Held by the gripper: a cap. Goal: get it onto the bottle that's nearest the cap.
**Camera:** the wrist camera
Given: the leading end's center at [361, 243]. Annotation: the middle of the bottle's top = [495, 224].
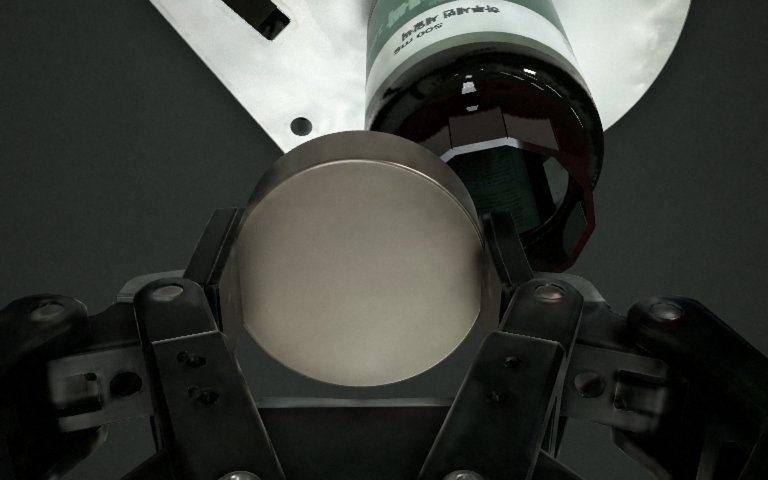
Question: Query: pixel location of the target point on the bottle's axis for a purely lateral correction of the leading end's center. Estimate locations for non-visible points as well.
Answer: [499, 249]
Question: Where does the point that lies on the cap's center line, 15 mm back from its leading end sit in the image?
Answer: [359, 274]
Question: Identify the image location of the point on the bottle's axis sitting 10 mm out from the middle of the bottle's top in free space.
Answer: [499, 251]
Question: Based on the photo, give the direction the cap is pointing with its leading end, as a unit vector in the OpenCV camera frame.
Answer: [0.00, -0.43, 0.90]
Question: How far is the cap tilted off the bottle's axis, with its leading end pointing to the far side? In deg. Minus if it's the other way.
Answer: 13
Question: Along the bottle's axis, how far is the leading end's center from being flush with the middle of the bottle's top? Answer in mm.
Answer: 9.5 mm
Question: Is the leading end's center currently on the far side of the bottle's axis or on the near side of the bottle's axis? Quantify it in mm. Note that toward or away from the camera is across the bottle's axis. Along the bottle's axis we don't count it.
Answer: Near side, 5.0 mm
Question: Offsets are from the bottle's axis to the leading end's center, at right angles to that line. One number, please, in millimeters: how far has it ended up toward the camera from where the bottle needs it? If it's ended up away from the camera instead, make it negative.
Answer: +5.0 mm
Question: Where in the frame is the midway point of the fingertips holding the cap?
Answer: [360, 245]
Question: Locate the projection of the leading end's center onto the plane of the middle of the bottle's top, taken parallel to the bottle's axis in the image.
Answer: [361, 218]
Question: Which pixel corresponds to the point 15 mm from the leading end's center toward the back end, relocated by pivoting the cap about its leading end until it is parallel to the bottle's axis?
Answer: [359, 287]
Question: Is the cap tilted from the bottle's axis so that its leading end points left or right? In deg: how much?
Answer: Left, 1°
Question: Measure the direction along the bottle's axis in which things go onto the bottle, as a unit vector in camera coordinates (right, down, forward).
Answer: [0.00, -0.62, 0.79]
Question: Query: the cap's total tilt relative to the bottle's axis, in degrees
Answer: 13°
